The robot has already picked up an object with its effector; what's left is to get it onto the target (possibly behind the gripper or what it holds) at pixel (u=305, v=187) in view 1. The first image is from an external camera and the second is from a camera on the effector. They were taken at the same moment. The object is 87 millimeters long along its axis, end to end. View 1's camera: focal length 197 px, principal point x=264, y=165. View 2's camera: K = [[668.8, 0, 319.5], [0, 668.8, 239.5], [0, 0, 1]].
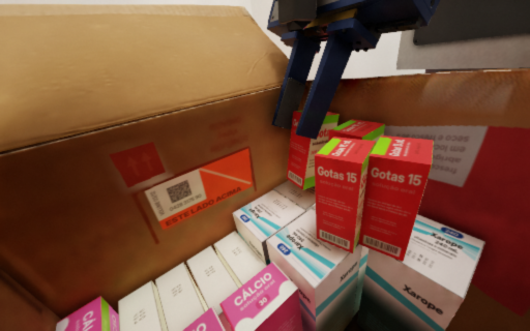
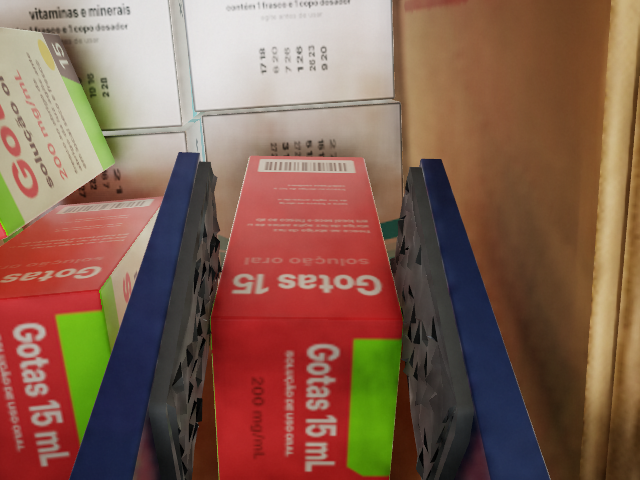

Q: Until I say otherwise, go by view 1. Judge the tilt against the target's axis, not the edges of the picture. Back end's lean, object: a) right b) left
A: a

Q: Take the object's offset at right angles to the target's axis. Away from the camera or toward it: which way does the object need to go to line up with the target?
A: away

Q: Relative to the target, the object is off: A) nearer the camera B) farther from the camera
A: A

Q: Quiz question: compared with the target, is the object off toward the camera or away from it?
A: Toward it

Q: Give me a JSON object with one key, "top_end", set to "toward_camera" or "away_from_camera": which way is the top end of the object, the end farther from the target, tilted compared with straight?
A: {"top_end": "away_from_camera"}

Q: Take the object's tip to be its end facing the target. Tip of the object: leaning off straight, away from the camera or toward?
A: Toward

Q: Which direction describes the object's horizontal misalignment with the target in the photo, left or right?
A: Right

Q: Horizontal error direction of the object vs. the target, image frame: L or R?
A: R

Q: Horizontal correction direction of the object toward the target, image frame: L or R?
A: L

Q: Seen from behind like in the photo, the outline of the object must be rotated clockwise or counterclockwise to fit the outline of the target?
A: counterclockwise
